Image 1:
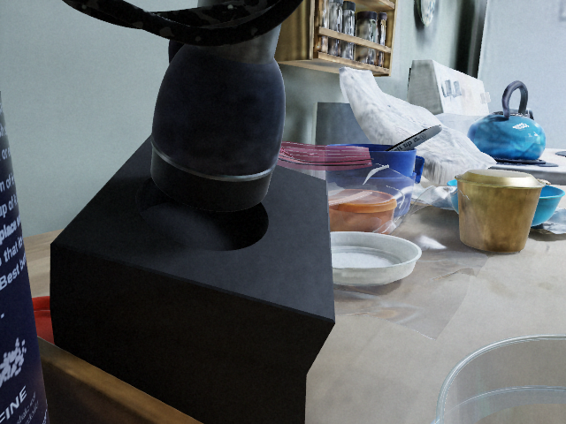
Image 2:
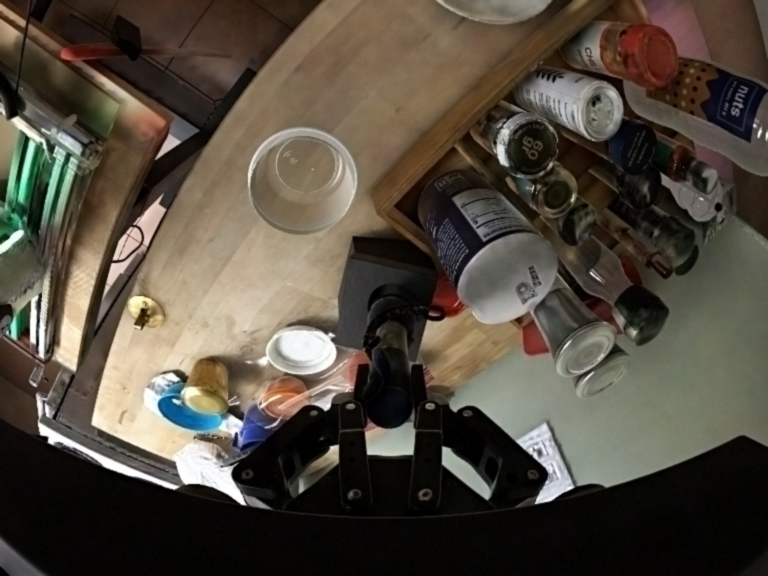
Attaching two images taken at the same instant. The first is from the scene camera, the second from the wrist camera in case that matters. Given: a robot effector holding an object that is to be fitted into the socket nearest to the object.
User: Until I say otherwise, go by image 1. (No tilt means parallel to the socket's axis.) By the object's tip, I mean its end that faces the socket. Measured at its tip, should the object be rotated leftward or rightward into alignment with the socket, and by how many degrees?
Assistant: Leftward, 4°
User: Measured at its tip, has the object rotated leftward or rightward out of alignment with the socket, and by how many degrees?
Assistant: Rightward, 4°
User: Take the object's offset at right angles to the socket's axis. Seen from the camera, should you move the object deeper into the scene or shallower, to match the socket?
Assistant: Shallower
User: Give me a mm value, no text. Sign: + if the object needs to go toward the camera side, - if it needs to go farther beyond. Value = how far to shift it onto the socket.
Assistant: 3.1
